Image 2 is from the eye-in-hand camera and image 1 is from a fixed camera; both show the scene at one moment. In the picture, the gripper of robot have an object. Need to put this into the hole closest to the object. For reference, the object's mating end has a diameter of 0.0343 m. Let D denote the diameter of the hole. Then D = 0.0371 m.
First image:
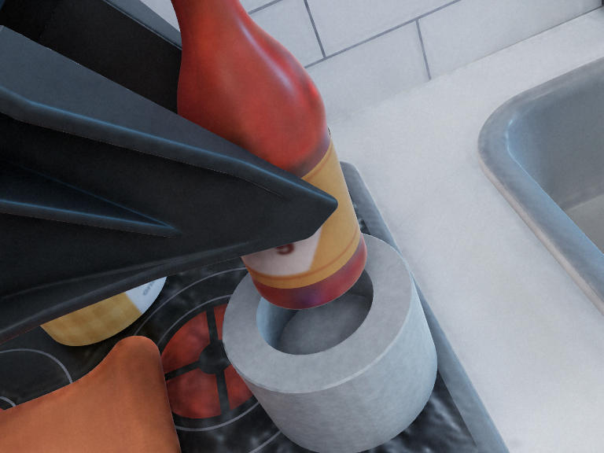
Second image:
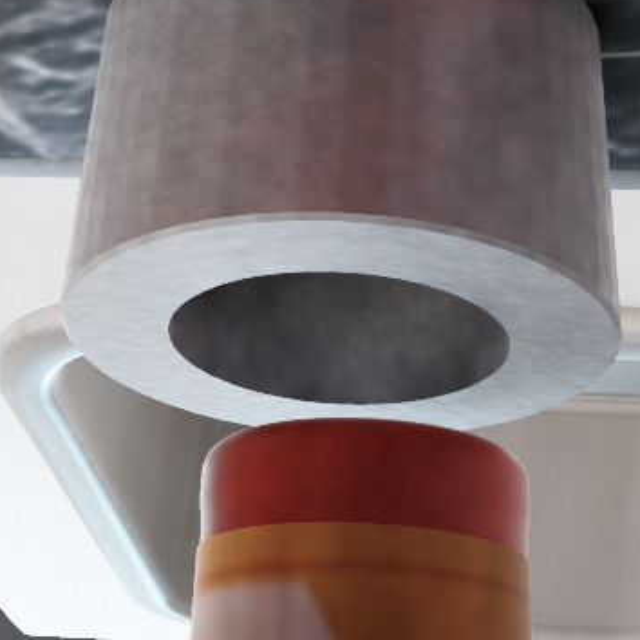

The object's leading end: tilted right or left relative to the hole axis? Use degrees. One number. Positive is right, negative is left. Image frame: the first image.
-2.8
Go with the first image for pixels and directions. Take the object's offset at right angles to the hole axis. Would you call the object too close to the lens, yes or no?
No
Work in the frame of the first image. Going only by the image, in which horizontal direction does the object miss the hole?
Rightward
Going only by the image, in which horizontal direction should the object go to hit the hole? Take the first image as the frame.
Leftward
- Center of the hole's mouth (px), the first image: (313, 302)
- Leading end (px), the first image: (311, 267)
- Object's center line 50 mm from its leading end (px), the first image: (255, 128)
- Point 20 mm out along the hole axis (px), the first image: (291, 258)
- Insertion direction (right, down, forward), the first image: [0.33, 0.69, 0.64]
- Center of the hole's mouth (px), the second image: (338, 344)
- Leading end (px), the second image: (365, 456)
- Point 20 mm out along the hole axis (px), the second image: (330, 535)
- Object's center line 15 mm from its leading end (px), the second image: (361, 608)
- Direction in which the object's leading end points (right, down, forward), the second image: [0.05, -0.83, 0.56]
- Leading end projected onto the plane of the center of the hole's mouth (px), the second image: (368, 358)
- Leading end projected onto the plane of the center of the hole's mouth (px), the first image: (322, 290)
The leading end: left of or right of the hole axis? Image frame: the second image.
Right
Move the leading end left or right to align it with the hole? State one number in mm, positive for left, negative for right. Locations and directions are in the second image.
+3
